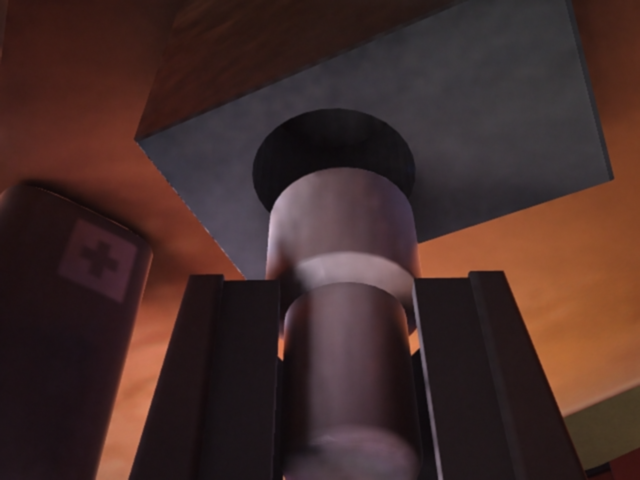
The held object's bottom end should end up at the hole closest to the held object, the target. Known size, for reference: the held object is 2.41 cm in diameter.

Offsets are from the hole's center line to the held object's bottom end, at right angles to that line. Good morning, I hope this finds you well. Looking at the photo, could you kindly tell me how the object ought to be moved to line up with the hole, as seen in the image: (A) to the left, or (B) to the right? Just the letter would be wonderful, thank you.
A

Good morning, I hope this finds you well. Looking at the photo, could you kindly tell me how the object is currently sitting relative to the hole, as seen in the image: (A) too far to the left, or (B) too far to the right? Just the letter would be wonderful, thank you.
B

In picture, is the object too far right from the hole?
Yes

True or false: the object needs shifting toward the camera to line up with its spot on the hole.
True
